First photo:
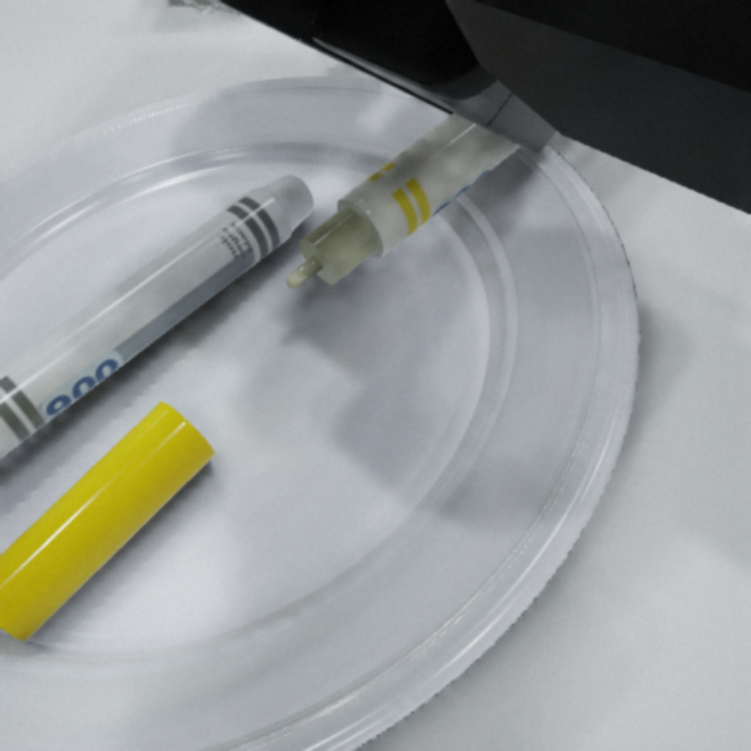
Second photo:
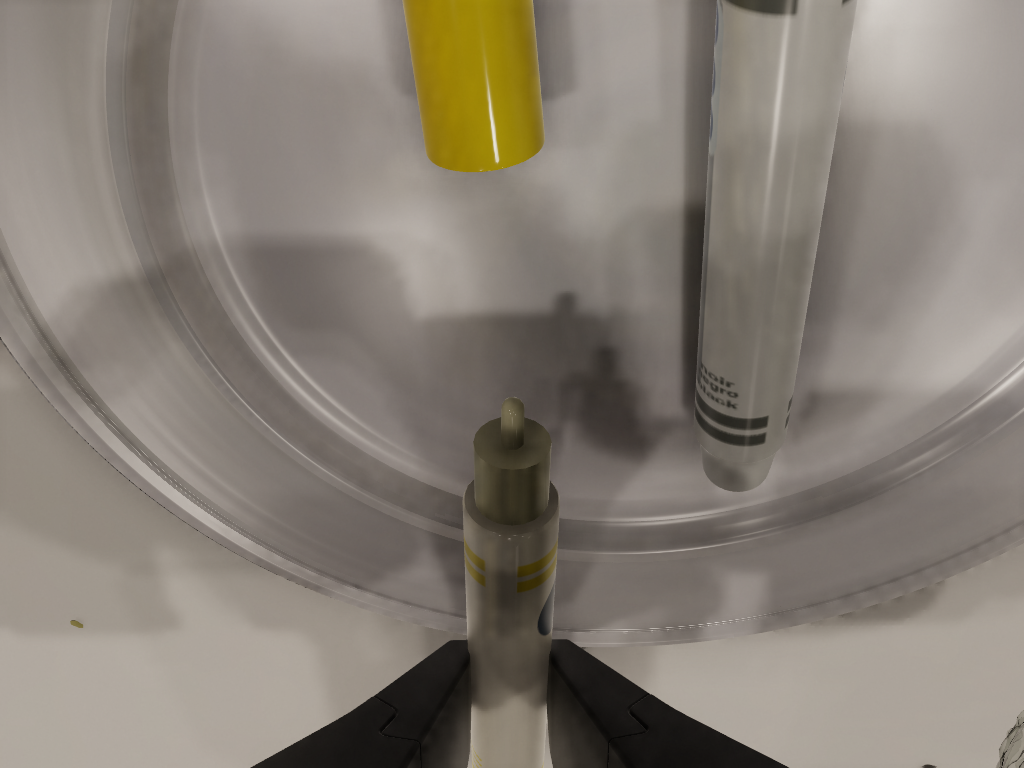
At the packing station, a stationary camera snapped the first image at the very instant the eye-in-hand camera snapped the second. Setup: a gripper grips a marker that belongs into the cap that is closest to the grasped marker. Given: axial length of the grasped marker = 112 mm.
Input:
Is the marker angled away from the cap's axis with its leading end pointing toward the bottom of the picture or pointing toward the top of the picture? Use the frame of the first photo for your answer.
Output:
up

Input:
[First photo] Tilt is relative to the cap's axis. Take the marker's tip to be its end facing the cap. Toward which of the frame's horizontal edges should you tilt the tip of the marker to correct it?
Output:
Toward the bottom edge

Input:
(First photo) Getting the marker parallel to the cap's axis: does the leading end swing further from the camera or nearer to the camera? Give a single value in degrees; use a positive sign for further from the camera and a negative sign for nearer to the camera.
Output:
-3

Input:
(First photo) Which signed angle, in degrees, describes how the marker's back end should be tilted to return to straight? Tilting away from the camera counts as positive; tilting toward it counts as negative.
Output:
+3°

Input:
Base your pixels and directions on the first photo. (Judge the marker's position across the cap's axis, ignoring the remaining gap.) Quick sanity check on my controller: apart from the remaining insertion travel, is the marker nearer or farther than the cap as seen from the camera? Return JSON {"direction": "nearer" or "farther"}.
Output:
{"direction": "nearer"}

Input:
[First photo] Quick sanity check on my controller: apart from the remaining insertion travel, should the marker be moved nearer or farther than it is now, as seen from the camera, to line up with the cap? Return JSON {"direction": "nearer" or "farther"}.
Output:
{"direction": "farther"}

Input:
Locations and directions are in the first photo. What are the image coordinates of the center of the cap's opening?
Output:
(188, 428)

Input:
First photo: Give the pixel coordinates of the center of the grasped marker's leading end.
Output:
(287, 285)

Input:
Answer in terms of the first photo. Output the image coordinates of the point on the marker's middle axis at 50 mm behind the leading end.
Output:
(466, 146)

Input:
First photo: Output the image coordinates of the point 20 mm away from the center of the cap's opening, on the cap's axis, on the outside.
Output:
(261, 357)

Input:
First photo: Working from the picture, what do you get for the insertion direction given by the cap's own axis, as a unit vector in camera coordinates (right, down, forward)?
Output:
[-0.65, 0.68, -0.33]

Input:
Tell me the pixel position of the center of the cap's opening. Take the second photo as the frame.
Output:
(485, 145)

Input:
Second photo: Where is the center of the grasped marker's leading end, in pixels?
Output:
(513, 399)

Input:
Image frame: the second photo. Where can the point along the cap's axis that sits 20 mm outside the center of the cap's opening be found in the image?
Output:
(502, 285)

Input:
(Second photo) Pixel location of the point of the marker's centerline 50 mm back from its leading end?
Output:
(509, 624)

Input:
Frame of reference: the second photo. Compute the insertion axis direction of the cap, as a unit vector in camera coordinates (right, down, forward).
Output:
[-0.10, -0.78, -0.62]

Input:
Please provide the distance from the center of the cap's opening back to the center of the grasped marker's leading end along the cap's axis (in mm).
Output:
32.0 mm

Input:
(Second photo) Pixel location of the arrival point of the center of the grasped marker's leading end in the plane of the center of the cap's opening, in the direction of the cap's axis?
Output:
(486, 181)

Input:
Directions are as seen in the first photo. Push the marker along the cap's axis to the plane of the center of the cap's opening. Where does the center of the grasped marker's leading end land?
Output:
(166, 399)

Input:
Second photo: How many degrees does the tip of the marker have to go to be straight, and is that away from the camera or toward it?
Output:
2°, away from the camera
